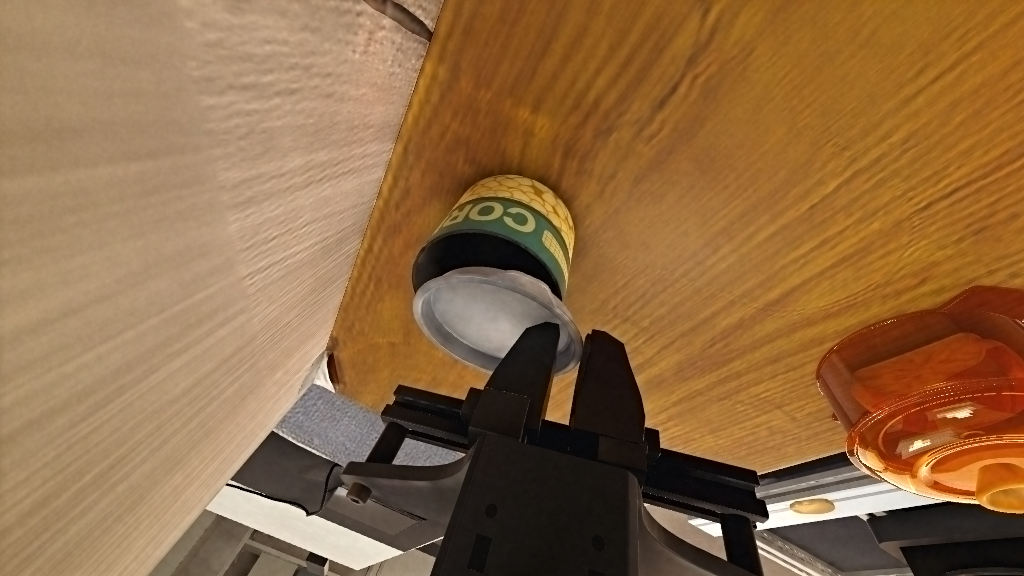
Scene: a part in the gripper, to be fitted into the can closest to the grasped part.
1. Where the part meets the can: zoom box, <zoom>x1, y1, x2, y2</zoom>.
<zoom>320, 120, 620, 420</zoom>
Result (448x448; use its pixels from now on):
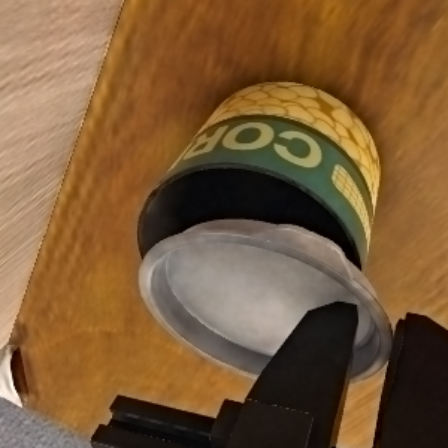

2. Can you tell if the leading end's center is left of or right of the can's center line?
right
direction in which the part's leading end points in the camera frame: [0.26, -0.74, 0.62]
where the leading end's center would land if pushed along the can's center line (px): [277, 276]
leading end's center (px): [270, 297]

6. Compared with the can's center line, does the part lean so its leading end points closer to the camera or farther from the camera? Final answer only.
closer
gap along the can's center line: 8.6 mm
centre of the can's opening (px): [246, 265]
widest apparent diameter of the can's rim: 226 px
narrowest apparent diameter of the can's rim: 163 px
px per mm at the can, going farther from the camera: 2.6
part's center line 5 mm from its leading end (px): [264, 312]
